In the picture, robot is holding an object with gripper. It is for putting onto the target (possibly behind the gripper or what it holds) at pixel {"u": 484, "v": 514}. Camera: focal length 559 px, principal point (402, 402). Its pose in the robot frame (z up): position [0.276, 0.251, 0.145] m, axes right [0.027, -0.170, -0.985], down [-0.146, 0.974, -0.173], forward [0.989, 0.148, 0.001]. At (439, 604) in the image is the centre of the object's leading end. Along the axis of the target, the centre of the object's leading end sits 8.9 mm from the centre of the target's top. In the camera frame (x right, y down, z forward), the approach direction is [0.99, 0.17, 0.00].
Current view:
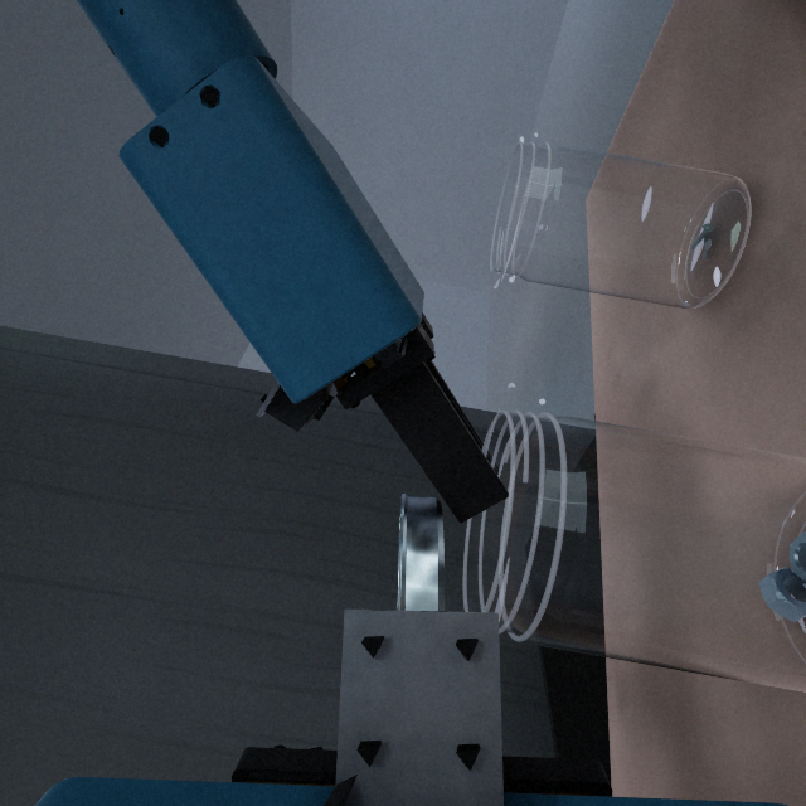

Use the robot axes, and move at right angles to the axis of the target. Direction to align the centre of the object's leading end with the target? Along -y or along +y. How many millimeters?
40.5 mm -y
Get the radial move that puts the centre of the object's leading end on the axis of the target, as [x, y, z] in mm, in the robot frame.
[-5.3, -40.5, 0.0]
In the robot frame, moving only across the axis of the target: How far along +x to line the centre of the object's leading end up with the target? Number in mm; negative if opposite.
-5.3
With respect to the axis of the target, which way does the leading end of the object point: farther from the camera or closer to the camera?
Closer
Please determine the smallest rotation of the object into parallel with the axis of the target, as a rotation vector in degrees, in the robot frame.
[9, 0, 0]
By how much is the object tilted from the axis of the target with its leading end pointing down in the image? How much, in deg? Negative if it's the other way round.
-8
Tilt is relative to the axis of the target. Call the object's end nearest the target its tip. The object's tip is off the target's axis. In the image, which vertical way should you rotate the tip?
Down
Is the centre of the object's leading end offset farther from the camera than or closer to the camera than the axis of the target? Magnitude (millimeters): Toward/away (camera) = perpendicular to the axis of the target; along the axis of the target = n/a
Hard to tell from this view: somewhere between 14.0 mm farther and 25.0 mm farther. I'd look again from closer, or from another side.
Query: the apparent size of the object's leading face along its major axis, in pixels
226
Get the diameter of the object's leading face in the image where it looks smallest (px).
9
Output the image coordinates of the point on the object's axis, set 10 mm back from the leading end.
(414, 604)
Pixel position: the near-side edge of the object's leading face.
(445, 617)
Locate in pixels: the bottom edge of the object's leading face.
(439, 721)
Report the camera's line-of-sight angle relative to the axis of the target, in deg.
80
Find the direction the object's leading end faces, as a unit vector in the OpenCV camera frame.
[1.00, 0.01, -0.03]
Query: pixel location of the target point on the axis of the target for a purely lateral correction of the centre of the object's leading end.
(460, 510)
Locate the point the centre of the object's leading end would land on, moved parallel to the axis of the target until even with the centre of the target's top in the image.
(462, 608)
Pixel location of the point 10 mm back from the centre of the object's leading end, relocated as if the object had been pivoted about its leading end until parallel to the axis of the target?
(414, 600)
